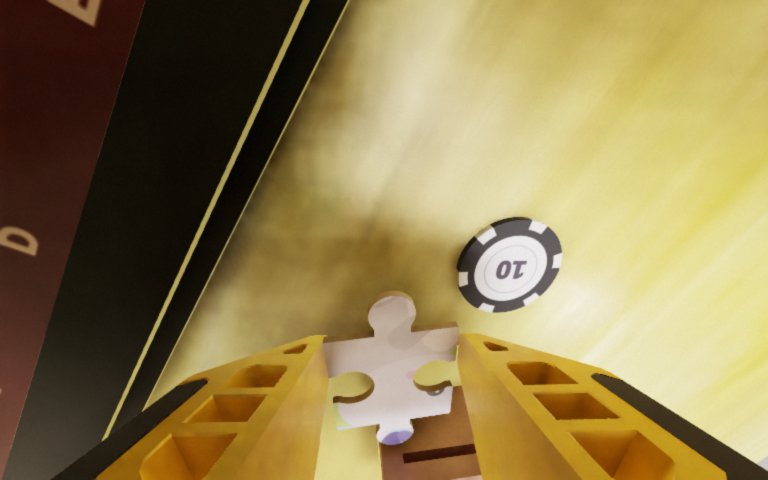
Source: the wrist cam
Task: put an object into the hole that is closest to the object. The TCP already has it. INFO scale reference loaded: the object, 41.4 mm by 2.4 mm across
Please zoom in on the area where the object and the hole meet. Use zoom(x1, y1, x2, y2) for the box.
zoom(160, 80, 560, 480)
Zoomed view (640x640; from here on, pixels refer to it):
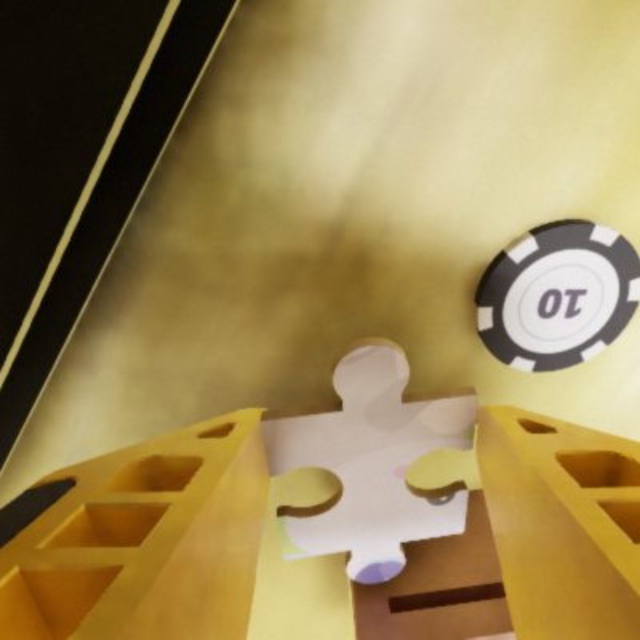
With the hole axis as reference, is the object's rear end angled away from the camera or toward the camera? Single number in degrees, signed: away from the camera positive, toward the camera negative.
-1
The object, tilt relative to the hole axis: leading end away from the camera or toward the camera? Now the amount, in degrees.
1° away
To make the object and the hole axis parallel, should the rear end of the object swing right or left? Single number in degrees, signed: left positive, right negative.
0
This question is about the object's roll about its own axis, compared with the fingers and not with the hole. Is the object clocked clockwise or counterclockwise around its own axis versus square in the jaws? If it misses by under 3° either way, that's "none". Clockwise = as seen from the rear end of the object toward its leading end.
counterclockwise
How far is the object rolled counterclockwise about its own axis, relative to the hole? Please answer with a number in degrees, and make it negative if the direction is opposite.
1
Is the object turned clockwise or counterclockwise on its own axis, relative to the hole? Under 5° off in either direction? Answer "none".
none
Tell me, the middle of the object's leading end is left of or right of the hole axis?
left
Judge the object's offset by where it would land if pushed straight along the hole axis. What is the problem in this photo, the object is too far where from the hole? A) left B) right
A
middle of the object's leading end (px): (375, 577)
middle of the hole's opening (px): (476, 593)
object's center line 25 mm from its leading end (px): (374, 510)
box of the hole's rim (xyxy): [387, 574, 564, 613]
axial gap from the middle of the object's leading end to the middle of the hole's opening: 3 mm
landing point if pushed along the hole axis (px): (375, 584)
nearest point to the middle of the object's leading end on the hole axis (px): (477, 586)
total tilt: 1°
